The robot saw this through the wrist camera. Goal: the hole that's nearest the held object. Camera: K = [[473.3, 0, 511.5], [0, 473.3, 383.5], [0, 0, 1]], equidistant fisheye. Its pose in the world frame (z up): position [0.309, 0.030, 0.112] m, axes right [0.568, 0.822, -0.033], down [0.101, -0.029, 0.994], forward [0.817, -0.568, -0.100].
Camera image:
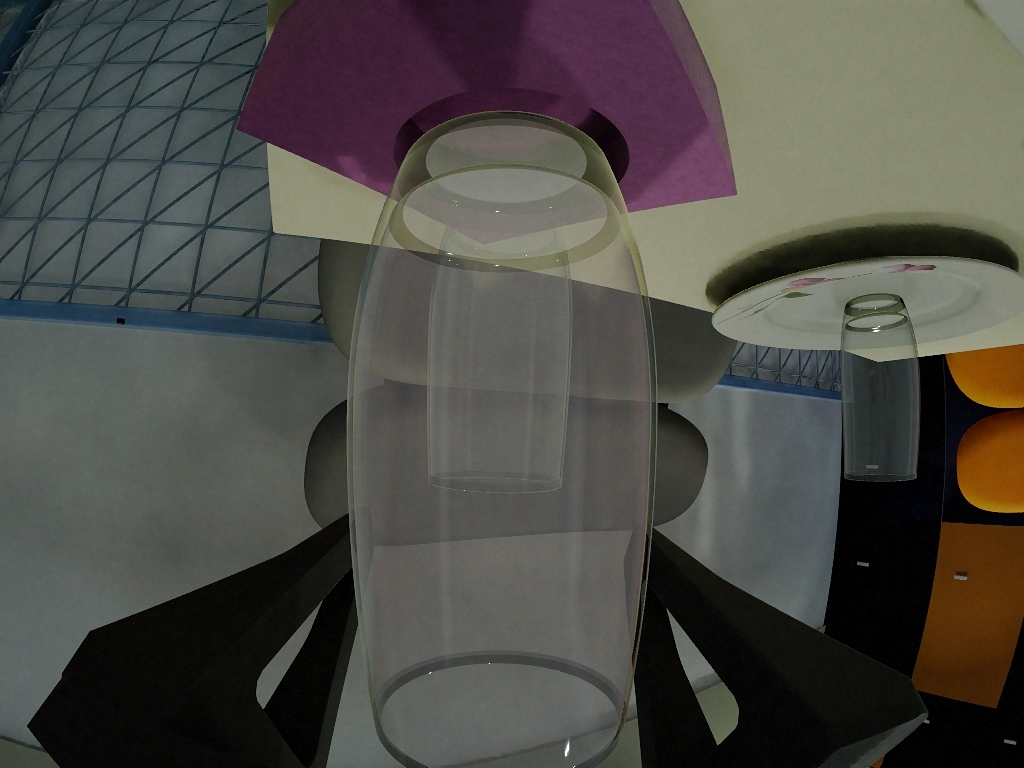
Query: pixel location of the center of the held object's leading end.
[506, 166]
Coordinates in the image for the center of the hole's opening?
[510, 163]
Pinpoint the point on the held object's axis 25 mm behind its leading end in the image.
[504, 256]
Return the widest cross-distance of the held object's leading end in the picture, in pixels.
196
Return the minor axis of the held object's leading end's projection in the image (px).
103
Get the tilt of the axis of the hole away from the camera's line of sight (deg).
58
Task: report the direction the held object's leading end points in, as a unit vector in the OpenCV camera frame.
[0.01, -0.99, 0.10]
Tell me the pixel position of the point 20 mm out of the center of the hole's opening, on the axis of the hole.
[508, 231]
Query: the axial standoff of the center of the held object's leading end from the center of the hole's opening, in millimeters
3.3
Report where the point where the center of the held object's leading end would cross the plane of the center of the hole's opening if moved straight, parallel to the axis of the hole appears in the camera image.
[506, 155]
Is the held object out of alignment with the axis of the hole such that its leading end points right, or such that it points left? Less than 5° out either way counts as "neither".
neither
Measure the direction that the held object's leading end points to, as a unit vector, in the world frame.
[-0.01, -0.02, -1.00]
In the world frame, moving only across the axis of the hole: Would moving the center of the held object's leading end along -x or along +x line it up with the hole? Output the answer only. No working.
+x
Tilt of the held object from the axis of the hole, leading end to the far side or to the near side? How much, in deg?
0°
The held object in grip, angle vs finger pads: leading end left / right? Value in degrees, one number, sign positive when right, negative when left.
-4
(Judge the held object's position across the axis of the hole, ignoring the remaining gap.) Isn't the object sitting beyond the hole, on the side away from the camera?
No
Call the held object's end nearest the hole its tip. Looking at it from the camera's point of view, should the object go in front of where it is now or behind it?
behind
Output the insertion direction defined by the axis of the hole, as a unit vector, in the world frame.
[0.00, 0.00, -1.00]
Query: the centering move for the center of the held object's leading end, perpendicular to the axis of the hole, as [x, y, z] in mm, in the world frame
[3.8, -1.3, 0.0]
